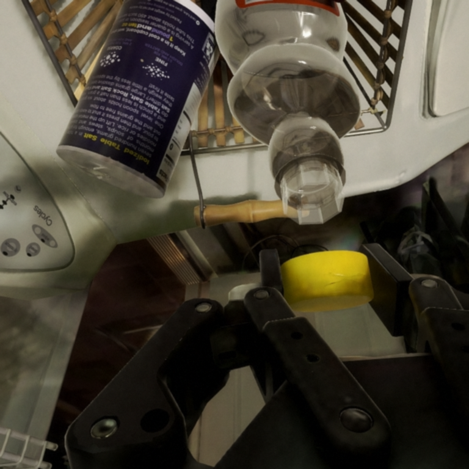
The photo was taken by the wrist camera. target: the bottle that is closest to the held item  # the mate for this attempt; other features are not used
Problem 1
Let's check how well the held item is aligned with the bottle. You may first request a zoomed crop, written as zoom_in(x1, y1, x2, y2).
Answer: zoom_in(210, 120, 420, 330)
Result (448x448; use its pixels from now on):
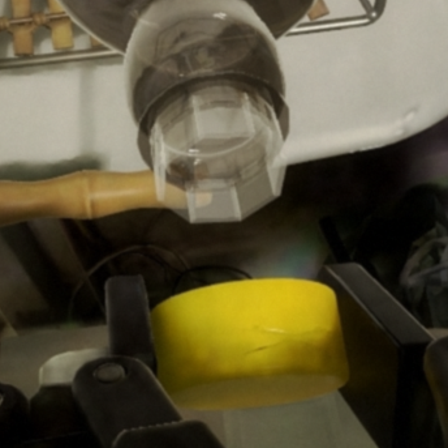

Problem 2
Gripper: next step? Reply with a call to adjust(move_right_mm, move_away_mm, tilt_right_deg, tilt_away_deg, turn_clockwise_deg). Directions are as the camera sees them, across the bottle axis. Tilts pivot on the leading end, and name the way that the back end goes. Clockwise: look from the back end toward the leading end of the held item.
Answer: adjust(0.6, 2.4, 1, -20, 0)

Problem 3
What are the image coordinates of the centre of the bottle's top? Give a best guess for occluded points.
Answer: (221, 180)

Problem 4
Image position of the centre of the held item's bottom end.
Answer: (240, 307)

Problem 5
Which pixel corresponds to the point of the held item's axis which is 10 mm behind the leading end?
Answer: (248, 359)

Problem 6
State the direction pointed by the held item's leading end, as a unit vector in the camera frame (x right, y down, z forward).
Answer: [-0.06, -0.93, 0.36]

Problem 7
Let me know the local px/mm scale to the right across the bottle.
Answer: 4.7

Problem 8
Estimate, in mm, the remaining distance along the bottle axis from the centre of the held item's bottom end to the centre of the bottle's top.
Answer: 35.7 mm

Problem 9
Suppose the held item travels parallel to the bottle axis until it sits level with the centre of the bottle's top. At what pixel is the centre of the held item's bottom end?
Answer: (217, 173)
